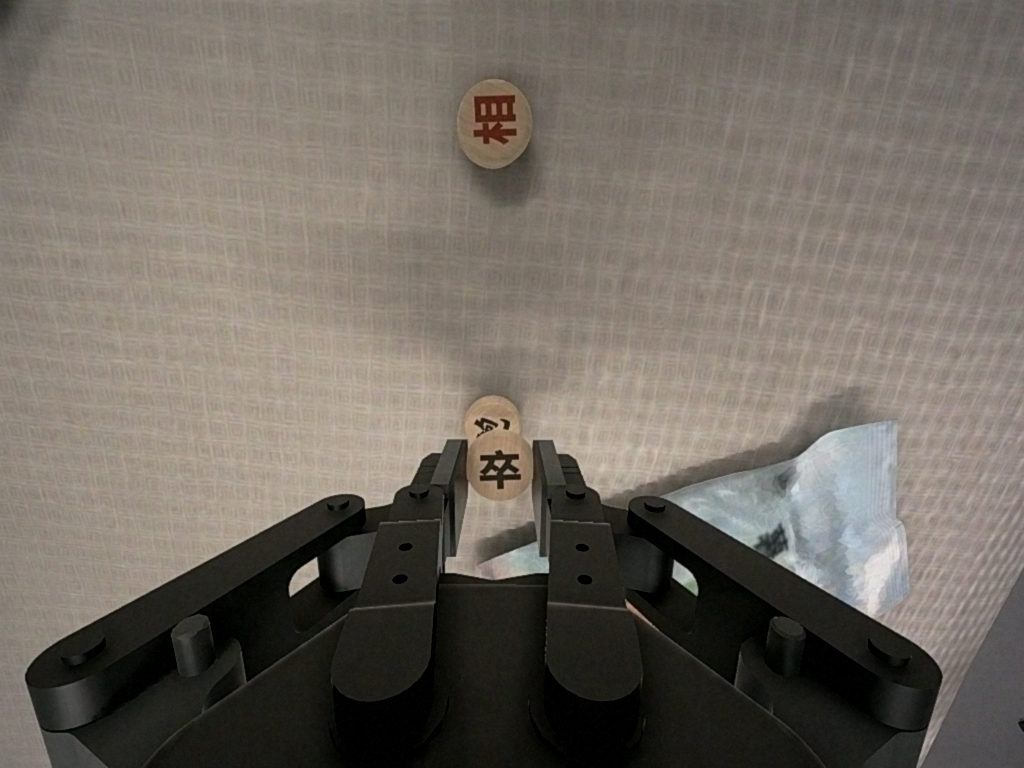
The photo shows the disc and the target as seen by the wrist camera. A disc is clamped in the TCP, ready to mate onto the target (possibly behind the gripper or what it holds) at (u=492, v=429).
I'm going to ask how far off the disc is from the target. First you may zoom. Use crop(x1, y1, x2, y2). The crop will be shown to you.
crop(430, 370, 590, 530)
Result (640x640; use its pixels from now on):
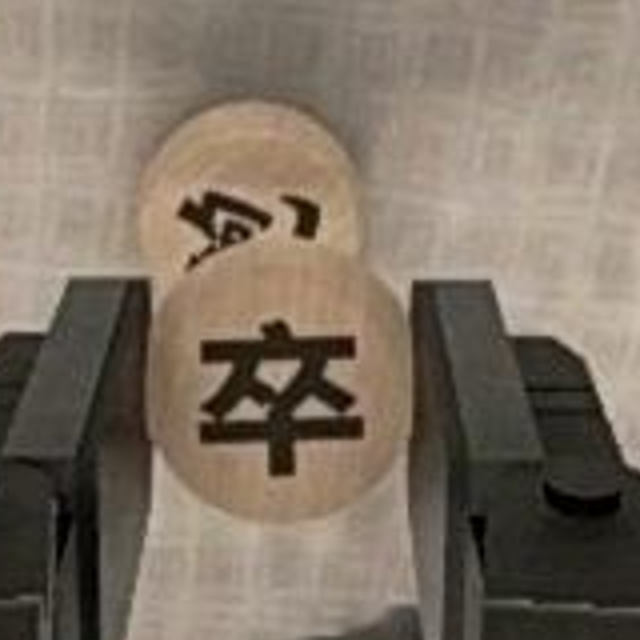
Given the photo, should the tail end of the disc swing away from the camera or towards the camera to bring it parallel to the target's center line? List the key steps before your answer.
Leading end at (281, 358)
10 mm back along its center line: (280, 396)
If it were straight, that would be at (281, 417)
The difference has a component of 19.8 px towards the camera
At about 10.3 px/mm, that's 19.8 / 10.3 = 1.9 mm
Its tail end leans asin(1.9 / 10) = 11° that way, so its leading end points away from the camera
Final answer: Away
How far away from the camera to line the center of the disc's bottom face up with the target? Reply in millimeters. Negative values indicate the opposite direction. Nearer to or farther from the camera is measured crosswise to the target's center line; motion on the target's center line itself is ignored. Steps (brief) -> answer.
Leading end at (281, 358), target at (250, 236)
Gap along the axis ≈ 30.5 mm
Pushed straight on, it lands at (282, 215)
Its miss has a component of 21.0 px towards the camera
Scale that way ≈ 8.55 px/mm
Offset = 21.0 / 8.55 = 2.5 mm
Final answer: +2.5
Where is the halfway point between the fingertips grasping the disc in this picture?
(279, 415)
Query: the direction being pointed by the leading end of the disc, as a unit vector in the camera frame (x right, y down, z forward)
[-0.01, -0.15, 0.99]
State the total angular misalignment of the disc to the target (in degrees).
11
